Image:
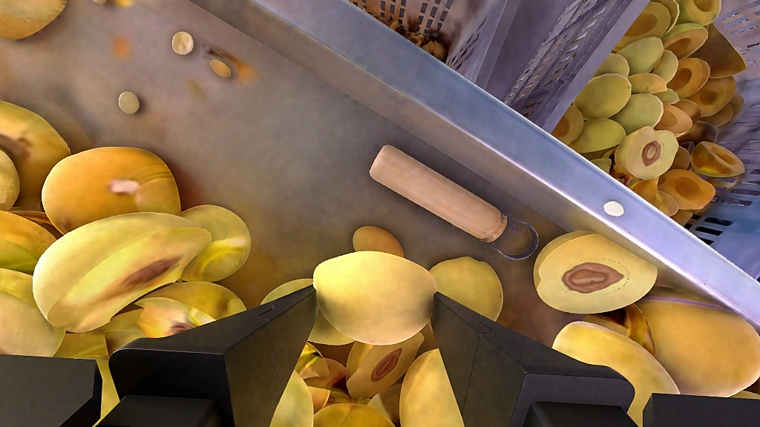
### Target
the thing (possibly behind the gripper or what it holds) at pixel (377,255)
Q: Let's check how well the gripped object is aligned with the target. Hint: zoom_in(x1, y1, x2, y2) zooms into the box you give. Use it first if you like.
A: zoom_in(290, 200, 470, 380)
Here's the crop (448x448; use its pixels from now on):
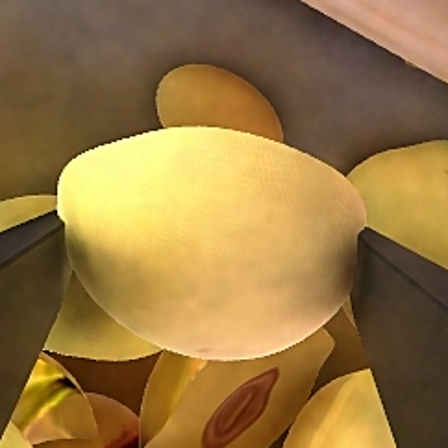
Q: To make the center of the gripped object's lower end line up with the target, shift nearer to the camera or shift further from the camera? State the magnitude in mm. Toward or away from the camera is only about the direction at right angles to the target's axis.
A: Nearer, 3 mm
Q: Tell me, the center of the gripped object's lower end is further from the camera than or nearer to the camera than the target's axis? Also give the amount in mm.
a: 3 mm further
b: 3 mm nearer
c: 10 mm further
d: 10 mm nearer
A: a
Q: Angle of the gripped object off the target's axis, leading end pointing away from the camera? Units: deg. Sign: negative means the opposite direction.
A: -33
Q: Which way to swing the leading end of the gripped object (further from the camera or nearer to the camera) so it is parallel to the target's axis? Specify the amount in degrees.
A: Further, 33 degrees
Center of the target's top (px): [218, 138]
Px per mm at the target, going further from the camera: 3.4
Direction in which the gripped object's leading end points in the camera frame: [0.01, -0.72, 0.69]
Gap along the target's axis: 34 mm
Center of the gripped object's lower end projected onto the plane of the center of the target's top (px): [215, 148]
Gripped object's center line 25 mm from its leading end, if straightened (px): [215, 280]
